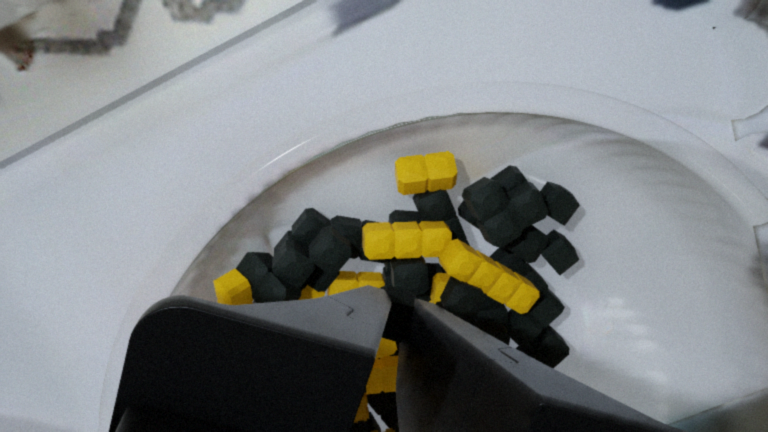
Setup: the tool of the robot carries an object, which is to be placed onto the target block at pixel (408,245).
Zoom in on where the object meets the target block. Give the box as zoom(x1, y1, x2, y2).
zoom(230, 120, 510, 400)
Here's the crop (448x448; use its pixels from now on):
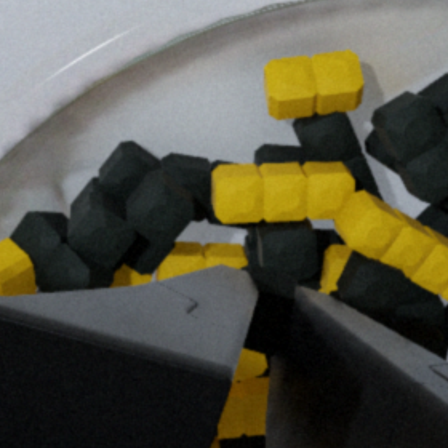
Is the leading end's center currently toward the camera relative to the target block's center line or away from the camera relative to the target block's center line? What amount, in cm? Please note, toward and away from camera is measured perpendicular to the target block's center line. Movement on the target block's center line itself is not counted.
toward, 0.27 cm
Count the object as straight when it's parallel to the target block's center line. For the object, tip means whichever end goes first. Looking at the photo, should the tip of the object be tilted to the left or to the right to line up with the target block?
To the left.
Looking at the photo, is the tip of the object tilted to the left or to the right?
To the right.
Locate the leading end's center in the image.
(262, 298)
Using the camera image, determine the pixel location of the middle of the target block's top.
(285, 200)
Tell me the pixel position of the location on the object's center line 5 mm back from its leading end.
(262, 316)
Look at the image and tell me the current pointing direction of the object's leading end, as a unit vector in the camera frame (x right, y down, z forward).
[0.02, -0.37, 0.93]
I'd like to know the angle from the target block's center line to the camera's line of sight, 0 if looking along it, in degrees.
23 degrees
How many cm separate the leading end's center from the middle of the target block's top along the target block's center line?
3.46 cm
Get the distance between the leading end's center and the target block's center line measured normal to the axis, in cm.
0.80 cm
